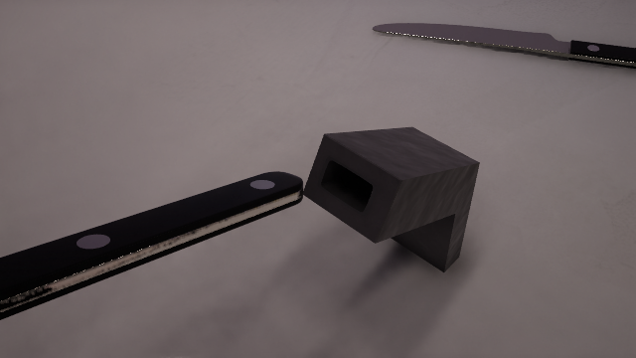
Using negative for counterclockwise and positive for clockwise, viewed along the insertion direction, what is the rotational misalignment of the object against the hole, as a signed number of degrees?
-13°
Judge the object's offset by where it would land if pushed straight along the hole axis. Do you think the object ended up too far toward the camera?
No
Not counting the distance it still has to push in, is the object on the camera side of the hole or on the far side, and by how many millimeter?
On the far side, 5.0 mm.
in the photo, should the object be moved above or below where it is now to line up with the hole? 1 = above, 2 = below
2
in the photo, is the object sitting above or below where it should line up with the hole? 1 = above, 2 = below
1
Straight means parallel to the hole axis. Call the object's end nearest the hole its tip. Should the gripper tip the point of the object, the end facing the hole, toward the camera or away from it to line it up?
Away from it
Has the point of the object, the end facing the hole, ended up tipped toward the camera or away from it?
Toward the camera
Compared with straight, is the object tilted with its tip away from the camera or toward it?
It's tilted with its tip toward the camera.
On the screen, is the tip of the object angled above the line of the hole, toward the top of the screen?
Yes
